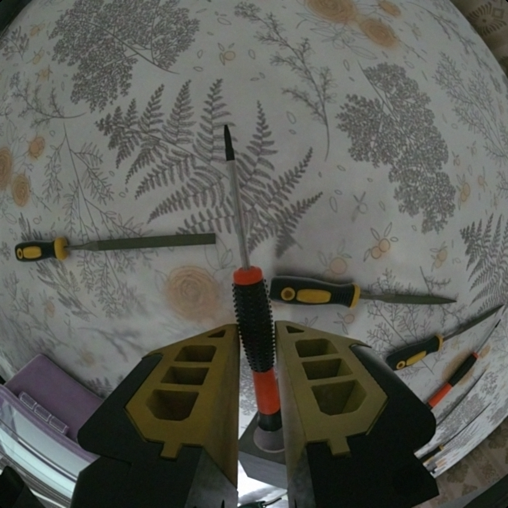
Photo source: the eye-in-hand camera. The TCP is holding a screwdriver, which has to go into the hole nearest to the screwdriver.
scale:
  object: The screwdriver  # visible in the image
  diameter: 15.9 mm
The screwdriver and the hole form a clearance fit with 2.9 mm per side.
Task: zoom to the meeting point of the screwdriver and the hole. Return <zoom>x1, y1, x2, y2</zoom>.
<zoom>220, 360, 360, 500</zoom>
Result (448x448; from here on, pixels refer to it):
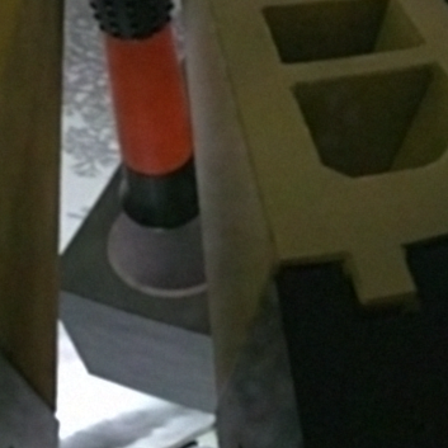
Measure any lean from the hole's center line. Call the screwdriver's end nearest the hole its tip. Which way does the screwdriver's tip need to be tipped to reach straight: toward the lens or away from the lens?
Toward the lens, by 3.8°.
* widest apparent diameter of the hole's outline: 127 px
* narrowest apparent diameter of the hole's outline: 96 px
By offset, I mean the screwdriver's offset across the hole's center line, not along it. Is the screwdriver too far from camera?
Yes
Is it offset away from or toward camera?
Away
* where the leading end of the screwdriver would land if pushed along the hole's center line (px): [166, 204]
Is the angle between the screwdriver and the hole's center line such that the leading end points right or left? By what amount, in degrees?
left, 1.6°
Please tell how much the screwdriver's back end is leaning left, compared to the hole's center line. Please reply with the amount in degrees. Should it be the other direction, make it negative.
-1.6
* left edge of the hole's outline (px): [114, 252]
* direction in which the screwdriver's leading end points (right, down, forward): [0.13, 0.94, 0.31]
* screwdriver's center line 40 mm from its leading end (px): [141, 55]
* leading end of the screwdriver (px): [165, 198]
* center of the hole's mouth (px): [177, 239]
